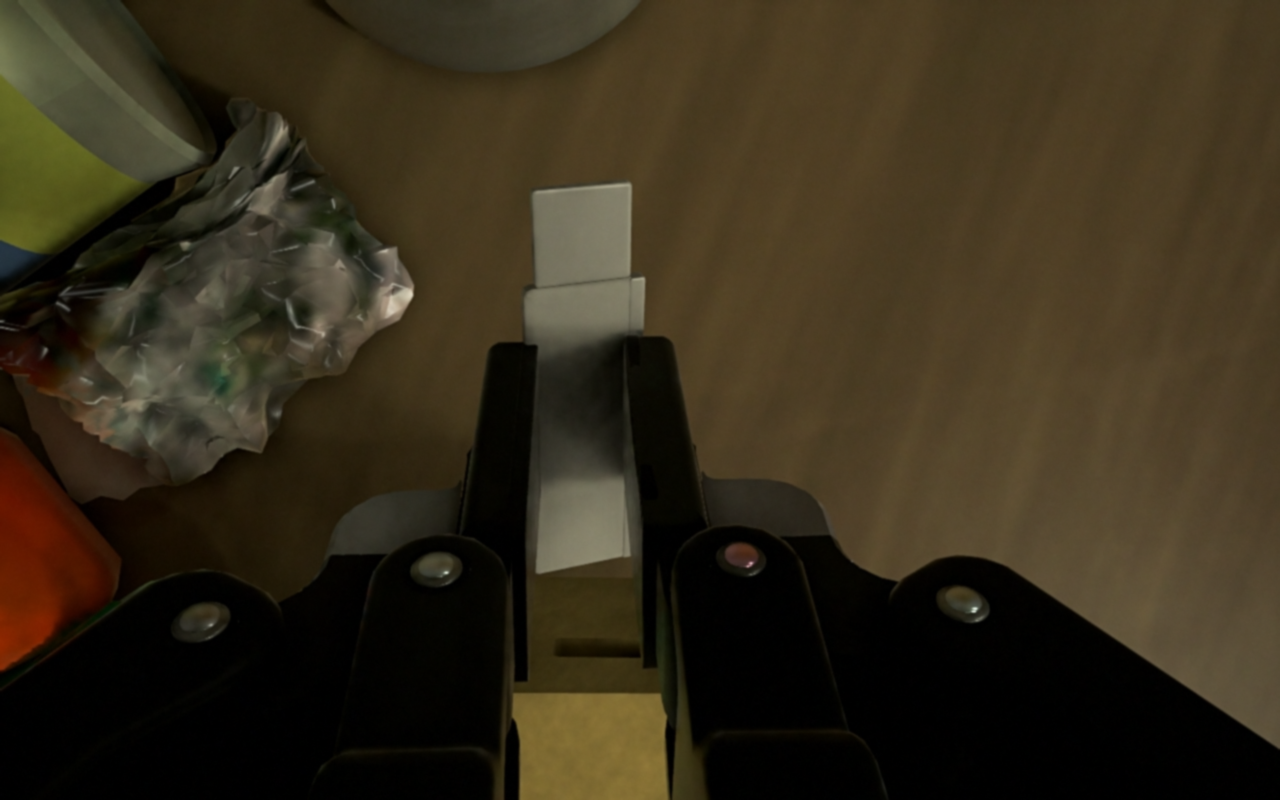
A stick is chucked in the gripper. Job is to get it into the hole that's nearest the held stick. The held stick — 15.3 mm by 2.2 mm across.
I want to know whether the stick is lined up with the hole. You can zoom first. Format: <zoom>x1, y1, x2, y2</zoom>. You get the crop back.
<zoom>240, 180, 860, 800</zoom>
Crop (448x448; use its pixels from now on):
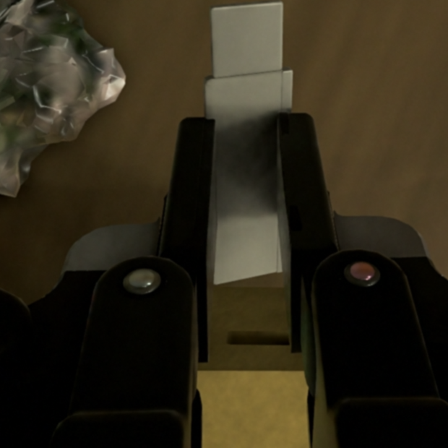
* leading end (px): (248, 275)

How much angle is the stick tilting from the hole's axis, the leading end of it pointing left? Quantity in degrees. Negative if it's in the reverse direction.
-1

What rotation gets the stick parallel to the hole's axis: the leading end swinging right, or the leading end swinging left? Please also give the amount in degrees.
left, 1°

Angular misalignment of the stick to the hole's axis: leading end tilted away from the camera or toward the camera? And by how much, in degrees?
away, 1°
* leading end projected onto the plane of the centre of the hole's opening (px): (246, 339)
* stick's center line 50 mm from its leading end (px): (247, 37)
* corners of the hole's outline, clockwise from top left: (226, 330), (307, 331), (308, 345), (225, 345)

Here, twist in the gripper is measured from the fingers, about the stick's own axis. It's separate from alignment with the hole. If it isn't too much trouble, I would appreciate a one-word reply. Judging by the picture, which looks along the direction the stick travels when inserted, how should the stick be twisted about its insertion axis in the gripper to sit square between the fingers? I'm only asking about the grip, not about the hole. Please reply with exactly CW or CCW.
CW

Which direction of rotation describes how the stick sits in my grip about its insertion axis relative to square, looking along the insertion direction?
Counterclockwise
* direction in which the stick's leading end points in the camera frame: [-0.03, 0.86, 0.51]
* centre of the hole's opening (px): (267, 338)

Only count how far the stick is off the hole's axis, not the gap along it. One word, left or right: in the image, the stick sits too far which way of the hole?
left

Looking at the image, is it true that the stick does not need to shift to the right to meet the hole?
No

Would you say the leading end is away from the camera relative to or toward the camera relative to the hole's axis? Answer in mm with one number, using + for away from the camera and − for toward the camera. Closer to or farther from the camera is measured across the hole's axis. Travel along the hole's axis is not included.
0

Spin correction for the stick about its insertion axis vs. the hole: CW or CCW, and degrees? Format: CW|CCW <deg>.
CW 17

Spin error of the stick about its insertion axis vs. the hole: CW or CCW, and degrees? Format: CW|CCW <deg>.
CCW 17
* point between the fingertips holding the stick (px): (248, 165)
